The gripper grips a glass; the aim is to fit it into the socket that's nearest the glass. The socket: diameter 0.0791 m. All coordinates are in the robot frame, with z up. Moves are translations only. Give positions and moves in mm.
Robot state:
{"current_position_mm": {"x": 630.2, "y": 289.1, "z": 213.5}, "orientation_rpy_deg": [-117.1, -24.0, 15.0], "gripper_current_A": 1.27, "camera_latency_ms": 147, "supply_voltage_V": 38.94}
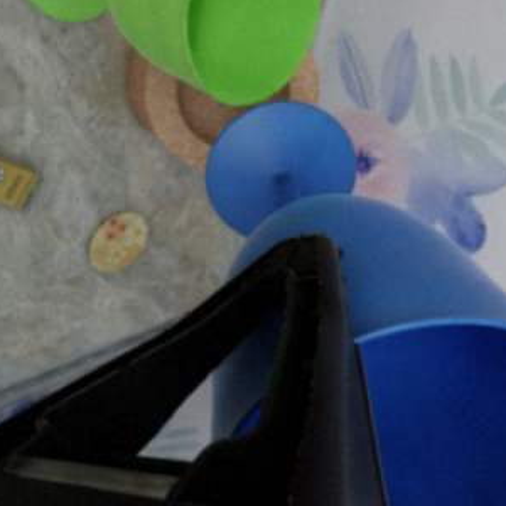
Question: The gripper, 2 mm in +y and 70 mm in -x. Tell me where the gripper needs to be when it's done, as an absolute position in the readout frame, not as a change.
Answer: {"x": 560.2, "y": 291.1, "z": 213.5}
